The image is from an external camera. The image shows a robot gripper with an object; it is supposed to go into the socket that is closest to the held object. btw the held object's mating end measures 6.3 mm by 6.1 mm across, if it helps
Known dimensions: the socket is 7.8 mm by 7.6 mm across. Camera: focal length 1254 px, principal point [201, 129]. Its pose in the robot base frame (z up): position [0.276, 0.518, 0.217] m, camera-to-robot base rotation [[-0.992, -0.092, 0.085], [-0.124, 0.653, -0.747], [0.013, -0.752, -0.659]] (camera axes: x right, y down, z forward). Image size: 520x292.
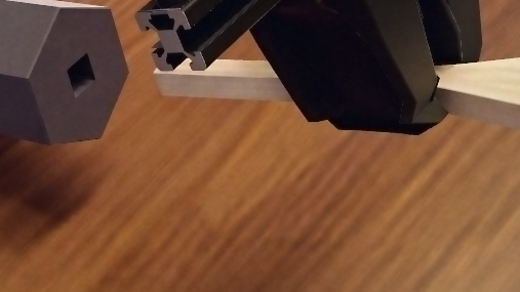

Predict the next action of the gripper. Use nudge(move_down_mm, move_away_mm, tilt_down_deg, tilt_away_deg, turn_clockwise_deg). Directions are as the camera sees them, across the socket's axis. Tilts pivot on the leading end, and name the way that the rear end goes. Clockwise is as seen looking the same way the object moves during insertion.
nudge(2.7, 2.4, 6, 5, 1)

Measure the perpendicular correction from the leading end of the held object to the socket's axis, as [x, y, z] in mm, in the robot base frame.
[-1.0, 0.1, -3.5]

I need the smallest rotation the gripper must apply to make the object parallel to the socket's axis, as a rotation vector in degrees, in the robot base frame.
[-3, -7, 0]

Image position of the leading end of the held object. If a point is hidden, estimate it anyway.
[162, 76]

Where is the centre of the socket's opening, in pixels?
[81, 75]

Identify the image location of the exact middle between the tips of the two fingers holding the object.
[406, 100]

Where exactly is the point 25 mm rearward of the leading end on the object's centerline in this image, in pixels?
[255, 78]

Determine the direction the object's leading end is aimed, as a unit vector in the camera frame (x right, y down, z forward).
[-0.78, -0.04, 0.63]

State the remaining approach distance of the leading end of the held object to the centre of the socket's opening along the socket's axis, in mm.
24.7 mm

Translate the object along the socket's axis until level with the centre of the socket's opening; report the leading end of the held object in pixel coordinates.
[76, 62]

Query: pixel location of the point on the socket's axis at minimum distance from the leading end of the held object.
[167, 89]
